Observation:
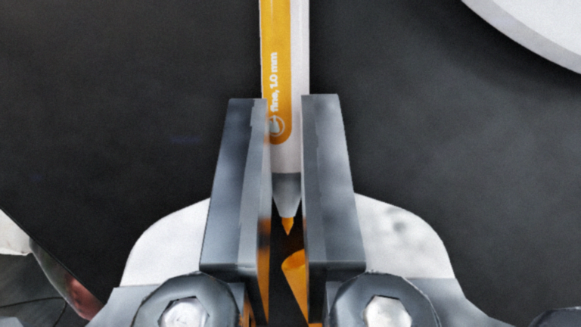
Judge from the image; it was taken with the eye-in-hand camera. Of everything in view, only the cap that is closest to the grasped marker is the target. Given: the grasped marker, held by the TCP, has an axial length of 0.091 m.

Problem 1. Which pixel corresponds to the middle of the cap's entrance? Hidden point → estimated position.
(300, 258)
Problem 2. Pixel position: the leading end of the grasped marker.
(287, 235)
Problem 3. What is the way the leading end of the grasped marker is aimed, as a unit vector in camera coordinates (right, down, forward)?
[0.02, 0.99, 0.17]
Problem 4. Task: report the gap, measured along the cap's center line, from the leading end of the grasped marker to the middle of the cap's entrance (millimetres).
8 mm
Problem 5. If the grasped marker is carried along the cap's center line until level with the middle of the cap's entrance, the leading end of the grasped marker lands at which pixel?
(301, 264)
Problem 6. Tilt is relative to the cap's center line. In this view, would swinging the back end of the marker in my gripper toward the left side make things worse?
No
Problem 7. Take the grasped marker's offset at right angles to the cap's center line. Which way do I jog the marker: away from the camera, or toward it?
away
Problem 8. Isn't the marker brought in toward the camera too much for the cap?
Yes
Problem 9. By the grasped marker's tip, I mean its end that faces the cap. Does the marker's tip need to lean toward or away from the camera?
It needs to lean toward the camera.
